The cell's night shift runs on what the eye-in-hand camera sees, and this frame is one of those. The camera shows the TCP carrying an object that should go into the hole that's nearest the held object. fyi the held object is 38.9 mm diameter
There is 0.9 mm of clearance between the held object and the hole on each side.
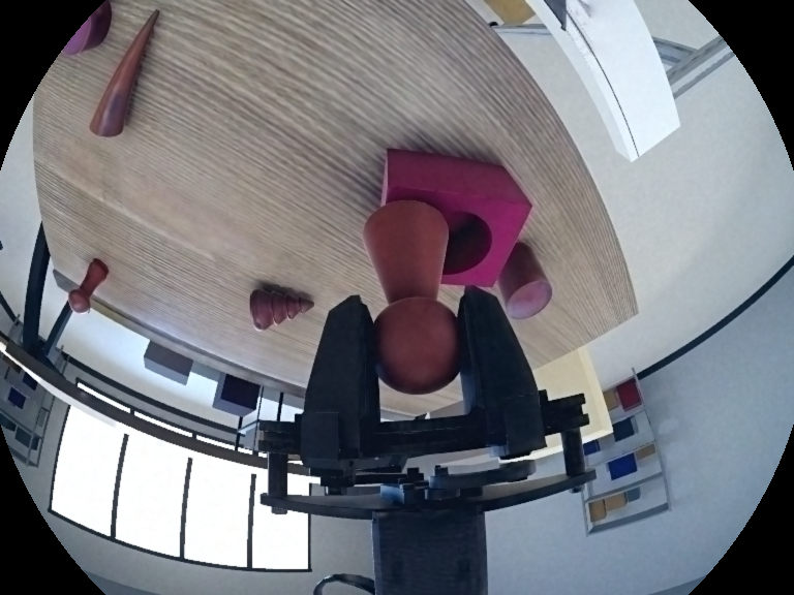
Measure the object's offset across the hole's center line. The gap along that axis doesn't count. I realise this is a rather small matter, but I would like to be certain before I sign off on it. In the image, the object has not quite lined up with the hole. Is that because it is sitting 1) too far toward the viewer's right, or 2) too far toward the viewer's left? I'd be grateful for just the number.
2
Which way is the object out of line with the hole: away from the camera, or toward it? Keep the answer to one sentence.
It is out of line toward the camera.
